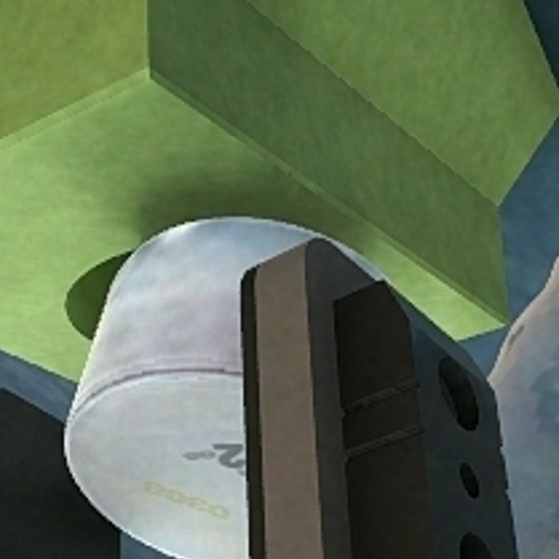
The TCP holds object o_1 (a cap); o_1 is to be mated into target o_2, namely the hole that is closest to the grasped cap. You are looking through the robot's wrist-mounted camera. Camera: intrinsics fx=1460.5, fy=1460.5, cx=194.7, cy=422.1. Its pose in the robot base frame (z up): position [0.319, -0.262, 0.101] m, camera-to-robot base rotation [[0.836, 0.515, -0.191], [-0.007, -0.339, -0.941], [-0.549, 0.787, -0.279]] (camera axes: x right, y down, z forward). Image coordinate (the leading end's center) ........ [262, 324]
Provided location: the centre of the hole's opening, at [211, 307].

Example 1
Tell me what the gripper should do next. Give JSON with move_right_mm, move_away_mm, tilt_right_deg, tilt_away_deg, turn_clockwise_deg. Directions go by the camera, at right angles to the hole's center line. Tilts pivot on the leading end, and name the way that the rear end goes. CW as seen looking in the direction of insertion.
{"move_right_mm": -5.6, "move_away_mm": 13.6, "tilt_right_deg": 12, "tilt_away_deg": 18, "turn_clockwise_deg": 0}
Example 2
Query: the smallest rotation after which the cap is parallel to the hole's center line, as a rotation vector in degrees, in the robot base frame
[14, 13, -10]
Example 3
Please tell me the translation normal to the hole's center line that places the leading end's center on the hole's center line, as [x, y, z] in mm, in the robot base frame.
[-4.0, -13.8, 3.2]
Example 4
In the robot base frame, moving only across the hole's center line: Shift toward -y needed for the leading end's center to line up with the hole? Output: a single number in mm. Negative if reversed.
13.8
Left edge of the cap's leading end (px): [112, 307]
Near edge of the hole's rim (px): [206, 238]
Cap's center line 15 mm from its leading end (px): [236, 434]
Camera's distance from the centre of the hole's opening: 17.2 cm
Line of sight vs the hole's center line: 64°
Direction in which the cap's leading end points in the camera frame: [0.20, -0.77, 0.61]
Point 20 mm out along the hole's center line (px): [216, 468]
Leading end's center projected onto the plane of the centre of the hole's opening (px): [259, 251]
